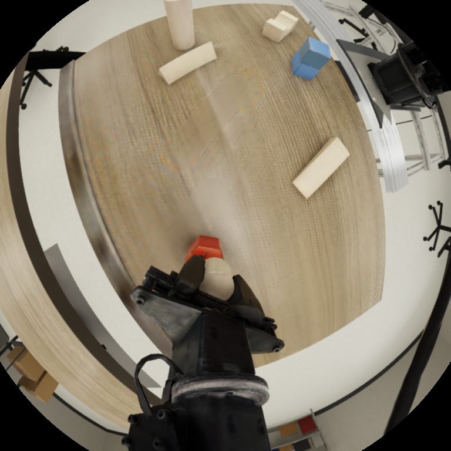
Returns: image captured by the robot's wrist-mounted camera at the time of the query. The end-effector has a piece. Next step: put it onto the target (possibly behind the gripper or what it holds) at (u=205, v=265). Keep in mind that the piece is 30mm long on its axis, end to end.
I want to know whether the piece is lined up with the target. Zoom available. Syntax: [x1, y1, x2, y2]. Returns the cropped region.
[180, 220, 280, 320]
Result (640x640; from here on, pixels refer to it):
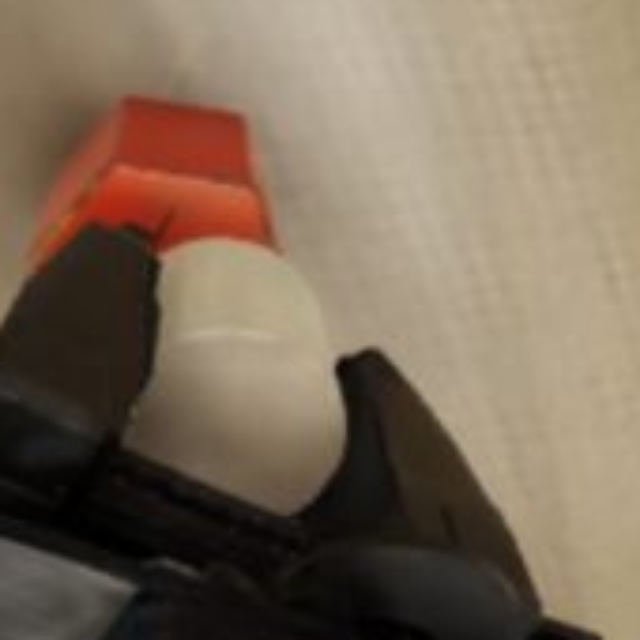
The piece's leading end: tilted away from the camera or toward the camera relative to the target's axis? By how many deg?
toward, 0.5°
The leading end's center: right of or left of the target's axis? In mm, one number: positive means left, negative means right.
-8.2
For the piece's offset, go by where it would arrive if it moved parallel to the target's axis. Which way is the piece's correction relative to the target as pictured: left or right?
Left
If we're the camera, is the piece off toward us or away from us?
away from us
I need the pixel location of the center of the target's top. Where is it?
(162, 290)
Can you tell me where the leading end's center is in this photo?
(218, 331)
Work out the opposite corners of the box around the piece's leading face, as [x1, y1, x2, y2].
[115, 236, 319, 418]
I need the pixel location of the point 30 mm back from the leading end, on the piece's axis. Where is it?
(225, 438)
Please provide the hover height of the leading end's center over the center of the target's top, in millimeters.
10.2 mm
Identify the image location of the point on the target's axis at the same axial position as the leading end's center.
(160, 318)
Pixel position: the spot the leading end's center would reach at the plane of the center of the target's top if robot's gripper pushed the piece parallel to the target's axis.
(216, 302)
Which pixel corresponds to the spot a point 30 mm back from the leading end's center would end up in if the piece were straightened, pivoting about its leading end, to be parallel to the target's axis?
(225, 437)
